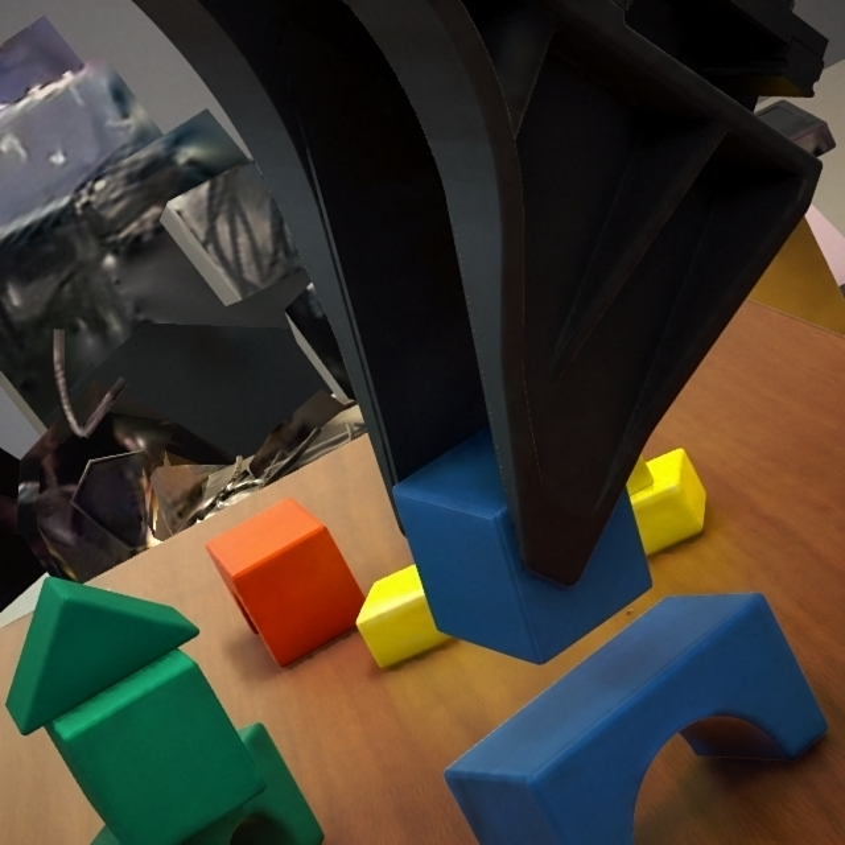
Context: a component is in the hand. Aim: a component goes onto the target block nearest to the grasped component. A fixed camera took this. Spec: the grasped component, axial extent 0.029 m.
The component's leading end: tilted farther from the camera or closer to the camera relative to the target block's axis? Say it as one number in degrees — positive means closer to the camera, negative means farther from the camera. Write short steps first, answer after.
Leading end at [544, 609]
10 mm back along its center line: [530, 560]
If it were straight, that would be at [519, 560]
The difference has a component of 3.1 px closer to the camera
At about 1.52 px/mm, that's 3.1 / 1.52 = 2.0 mm
Its back end leans asin(2.0 / 10) = 12° that way, so its leading end points farther from the camera
Answer: -12
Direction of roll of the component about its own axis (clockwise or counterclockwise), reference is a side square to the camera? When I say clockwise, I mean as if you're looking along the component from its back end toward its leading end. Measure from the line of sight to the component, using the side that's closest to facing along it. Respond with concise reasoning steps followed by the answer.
Across its leading end, its midline runs from [486, 650] to [601, 570]
Square to the camera, that would run from [466, 632] to [623, 586]
So it's rolled about 35° counterclockwise
Answer: Counterclockwise
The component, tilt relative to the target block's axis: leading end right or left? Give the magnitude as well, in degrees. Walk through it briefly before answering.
Leading end at [544, 609]
10 mm back along its center line: [530, 560]
If it were straight, that would be at [519, 560]
The difference has a component of 9.8 px right
At about 5.78 px/mm, that's 9.8 / 5.78 = 1.7 mm
Its back end leans asin(1.7 / 10) = 10° that way, so its leading end points left
Answer: 10 degrees left
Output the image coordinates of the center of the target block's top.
[602, 679]
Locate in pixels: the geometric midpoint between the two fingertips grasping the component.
[488, 560]
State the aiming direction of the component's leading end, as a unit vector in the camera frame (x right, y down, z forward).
[0.27, 0.88, 0.39]
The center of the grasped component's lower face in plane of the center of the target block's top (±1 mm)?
No
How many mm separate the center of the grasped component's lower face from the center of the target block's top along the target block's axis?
16.8 mm
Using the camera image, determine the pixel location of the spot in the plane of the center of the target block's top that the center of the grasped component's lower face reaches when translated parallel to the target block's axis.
[587, 691]
